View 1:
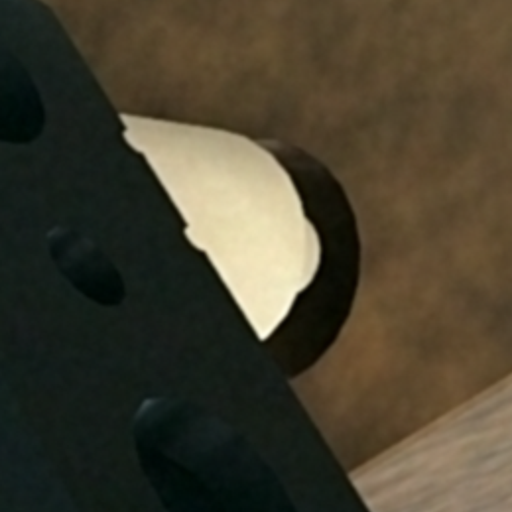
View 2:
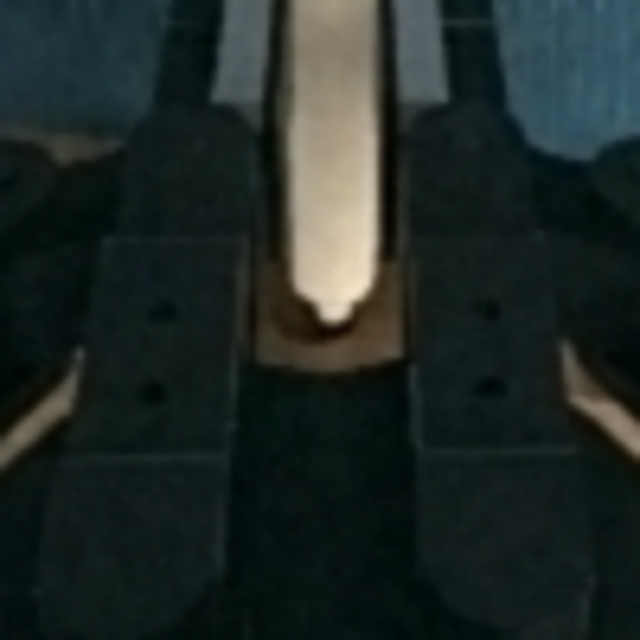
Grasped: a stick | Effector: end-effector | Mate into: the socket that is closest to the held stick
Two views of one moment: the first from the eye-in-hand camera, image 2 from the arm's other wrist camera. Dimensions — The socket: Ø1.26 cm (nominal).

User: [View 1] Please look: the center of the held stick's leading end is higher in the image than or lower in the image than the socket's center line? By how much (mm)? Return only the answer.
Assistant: 1 mm higher
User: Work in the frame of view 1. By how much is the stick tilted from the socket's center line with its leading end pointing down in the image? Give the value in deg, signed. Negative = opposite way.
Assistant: -3
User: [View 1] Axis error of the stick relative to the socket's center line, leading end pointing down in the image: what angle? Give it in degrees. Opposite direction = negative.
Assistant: -3
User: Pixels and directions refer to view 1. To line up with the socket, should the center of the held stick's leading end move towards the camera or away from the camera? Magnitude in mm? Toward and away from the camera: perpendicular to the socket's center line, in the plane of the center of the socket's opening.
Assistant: 3 mm away
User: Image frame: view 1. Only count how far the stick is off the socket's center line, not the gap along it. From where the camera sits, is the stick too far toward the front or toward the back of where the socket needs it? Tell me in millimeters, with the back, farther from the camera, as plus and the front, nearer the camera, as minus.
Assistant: -3 mm
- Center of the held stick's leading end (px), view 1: (288, 253)
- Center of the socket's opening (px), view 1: (253, 263)
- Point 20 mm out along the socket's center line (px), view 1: (4, 217)
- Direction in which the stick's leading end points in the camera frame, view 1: [0.62, 0.11, 0.78]
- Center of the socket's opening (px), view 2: (314, 313)
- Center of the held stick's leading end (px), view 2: (333, 313)
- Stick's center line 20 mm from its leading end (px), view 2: (333, 201)
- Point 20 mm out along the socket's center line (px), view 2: (318, 198)
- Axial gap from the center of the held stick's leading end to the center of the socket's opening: 1 mm
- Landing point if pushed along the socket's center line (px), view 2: (333, 320)
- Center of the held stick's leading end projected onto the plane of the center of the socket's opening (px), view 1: (303, 256)
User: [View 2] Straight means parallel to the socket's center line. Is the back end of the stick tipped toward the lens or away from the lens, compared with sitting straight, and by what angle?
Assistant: Toward the lens, 2°
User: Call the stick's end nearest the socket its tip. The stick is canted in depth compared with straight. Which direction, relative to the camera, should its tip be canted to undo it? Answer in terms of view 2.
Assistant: Toward the camera
